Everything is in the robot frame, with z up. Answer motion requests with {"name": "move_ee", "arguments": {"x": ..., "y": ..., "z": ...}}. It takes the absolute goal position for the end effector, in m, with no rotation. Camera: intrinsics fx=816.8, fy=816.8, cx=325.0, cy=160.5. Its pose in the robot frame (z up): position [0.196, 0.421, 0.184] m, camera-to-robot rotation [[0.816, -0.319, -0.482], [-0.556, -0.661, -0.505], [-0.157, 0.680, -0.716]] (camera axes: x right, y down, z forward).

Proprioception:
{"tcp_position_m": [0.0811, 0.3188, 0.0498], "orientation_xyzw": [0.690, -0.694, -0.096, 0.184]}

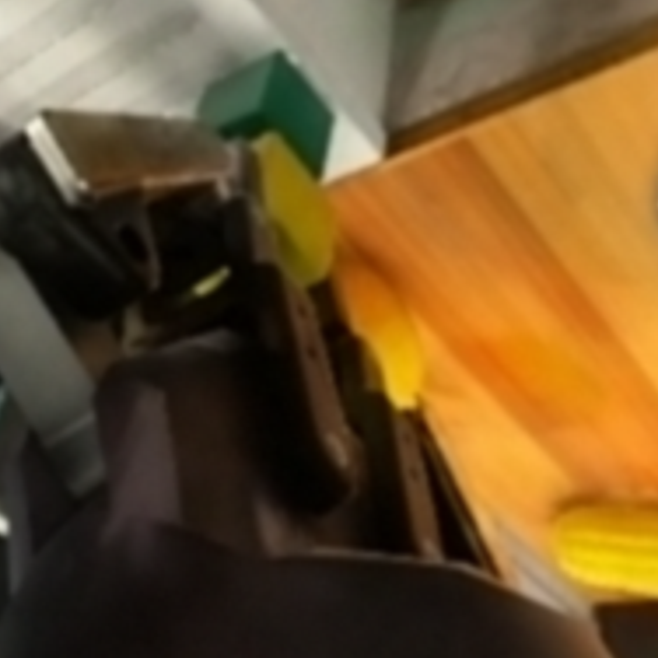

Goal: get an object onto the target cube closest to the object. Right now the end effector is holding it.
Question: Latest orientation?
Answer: [0.690, -0.694, -0.096, 0.184]
